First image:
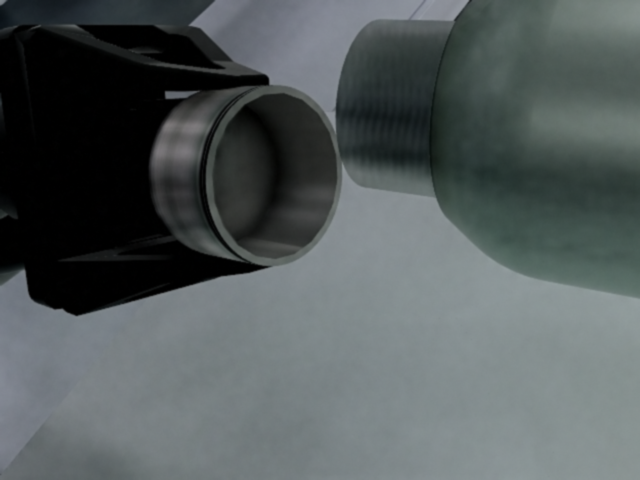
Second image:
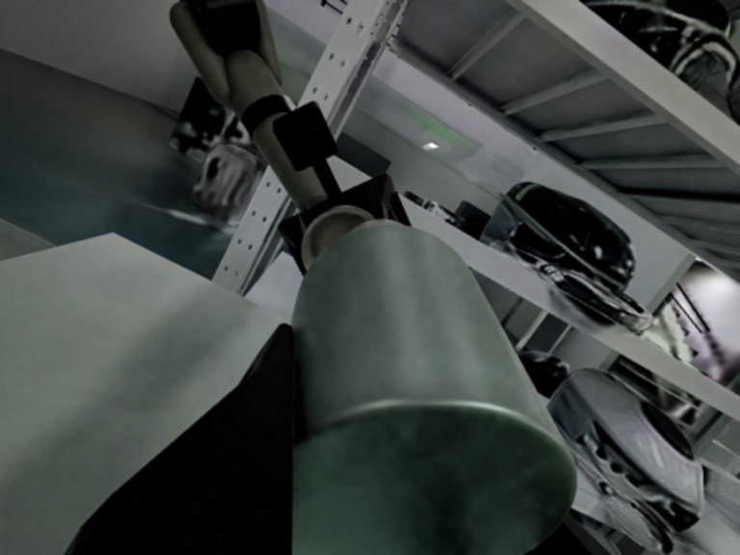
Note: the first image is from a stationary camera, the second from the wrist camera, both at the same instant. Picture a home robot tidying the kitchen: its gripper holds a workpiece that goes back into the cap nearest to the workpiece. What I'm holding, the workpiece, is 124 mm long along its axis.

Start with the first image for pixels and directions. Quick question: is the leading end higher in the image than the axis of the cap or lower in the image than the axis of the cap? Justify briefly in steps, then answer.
Leading end at (377, 105), cap at (279, 176)
Gap along the axis ≈ 33.1 mm
Pushed straight in, it lands at (289, 106)
Its miss has a component of 70.4 px toward the top of the picture
Scale that way ≈ 3.55 px/mm
Offset = 70.4 / 3.55 = 19.8 mm
=> higher

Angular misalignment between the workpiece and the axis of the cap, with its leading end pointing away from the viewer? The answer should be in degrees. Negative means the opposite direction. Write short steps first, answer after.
If it were straight, the workpiece would be seen about 48° from end-on
It's seen about 63° from end-on
Its rear end leans 63 - 48 = 15° away from the viewer, so its leading end points toward the viewer
=> -15

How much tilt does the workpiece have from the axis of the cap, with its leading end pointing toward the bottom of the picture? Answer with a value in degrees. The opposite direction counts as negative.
-4

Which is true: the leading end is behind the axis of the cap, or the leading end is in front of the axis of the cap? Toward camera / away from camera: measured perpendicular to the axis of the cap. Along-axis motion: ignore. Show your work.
Leading end at (377, 105), cap at (279, 176)
Gap along the axis ≈ 33.1 mm
Pushed straight in, it lands at (289, 106)
Its miss has a component of 8.4 px away from the viewer
Scale that way ≈ 2.63 px/mm
Offset = 8.4 / 2.63 = 3.2 mm
=> behind
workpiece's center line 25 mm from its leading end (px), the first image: (470, 113)
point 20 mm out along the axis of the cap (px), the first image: (329, 180)
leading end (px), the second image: (380, 258)
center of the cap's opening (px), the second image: (344, 251)
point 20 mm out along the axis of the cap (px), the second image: (342, 258)
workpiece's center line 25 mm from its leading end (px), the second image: (383, 283)
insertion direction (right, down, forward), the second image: [-0.02, -0.25, 0.97]
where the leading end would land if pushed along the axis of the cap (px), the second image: (377, 246)

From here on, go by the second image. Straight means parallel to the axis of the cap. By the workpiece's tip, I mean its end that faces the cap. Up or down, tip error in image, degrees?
Up 15°

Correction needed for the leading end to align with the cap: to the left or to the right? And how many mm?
19.9 mm left

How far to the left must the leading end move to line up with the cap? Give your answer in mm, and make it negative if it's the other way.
19.9
